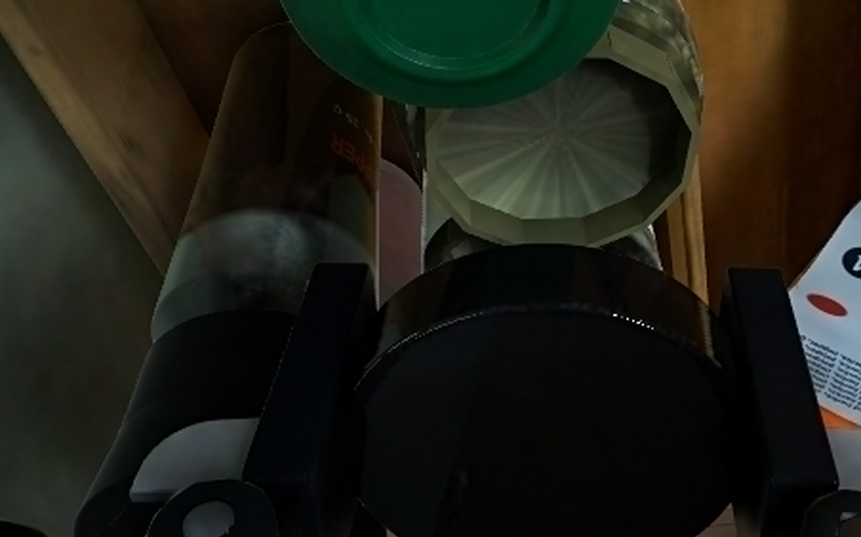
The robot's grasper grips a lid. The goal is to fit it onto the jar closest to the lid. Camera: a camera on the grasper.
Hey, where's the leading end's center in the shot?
(546, 393)
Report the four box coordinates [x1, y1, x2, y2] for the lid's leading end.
[352, 241, 740, 514]
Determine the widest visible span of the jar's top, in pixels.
276 px
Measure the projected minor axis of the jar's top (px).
203 px
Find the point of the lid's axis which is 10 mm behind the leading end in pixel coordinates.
(544, 454)
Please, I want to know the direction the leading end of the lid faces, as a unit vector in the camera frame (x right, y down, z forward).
[0.00, -0.59, 0.81]
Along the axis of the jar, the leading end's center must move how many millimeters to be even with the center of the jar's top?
41.6 mm
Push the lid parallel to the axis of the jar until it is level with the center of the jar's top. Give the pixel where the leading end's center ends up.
(524, 173)
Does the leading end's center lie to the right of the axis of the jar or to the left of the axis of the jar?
left
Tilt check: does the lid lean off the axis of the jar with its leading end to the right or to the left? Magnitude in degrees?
right, 4.8°
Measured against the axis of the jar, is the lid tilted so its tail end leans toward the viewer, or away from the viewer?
toward
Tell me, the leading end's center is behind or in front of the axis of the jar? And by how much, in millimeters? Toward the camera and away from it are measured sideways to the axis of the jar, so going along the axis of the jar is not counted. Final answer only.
behind, 1.6 mm
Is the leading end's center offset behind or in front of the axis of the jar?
behind
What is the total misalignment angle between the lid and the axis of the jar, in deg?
10.9°
